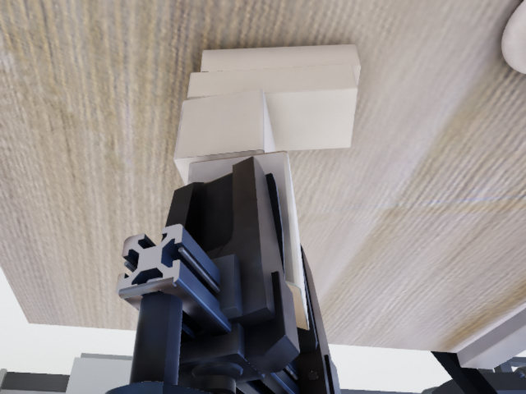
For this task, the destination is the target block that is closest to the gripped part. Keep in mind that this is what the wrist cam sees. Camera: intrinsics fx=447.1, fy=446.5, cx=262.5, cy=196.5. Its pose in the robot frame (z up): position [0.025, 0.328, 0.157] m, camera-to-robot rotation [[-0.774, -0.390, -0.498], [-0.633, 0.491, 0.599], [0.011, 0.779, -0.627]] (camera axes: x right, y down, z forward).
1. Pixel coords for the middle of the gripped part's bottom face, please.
(245, 188)

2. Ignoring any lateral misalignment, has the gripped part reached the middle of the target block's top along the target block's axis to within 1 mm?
No

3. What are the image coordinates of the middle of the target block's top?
(228, 185)

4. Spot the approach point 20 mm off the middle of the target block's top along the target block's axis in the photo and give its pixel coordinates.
(226, 235)

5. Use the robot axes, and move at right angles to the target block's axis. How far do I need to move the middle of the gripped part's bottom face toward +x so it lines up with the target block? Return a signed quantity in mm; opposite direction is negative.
1.9

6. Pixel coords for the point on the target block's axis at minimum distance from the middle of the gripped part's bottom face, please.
(228, 196)

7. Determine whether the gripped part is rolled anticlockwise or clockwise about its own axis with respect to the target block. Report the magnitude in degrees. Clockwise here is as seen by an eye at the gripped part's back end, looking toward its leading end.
Clockwise, 1°

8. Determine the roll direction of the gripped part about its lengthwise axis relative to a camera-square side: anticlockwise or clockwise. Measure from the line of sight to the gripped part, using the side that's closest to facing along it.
Anticlockwise

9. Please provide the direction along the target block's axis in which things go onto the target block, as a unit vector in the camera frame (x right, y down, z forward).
[-0.01, -0.78, 0.63]

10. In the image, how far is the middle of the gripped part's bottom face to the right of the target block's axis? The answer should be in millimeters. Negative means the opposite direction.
5.4

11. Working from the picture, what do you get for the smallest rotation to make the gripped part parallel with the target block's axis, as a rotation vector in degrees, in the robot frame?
[-2, 0, 0]

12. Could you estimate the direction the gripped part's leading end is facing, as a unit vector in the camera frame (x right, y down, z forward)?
[-0.03, -0.76, 0.64]

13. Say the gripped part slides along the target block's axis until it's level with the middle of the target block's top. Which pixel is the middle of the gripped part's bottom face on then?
(245, 177)

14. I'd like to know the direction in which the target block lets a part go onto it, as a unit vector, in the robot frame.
[0.00, 0.00, -1.00]

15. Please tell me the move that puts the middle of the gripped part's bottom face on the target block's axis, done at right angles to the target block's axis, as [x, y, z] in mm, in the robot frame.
[1.9, 6.7, 0.0]

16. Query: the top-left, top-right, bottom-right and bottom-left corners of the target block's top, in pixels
(172, 158), (264, 147), (277, 208), (198, 216)

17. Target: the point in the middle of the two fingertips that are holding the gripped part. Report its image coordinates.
(249, 219)

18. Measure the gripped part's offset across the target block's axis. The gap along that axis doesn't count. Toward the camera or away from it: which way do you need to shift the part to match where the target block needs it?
Away

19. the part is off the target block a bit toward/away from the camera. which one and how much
toward, 4.4 mm

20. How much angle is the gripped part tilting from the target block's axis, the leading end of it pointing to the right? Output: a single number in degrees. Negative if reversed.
-1
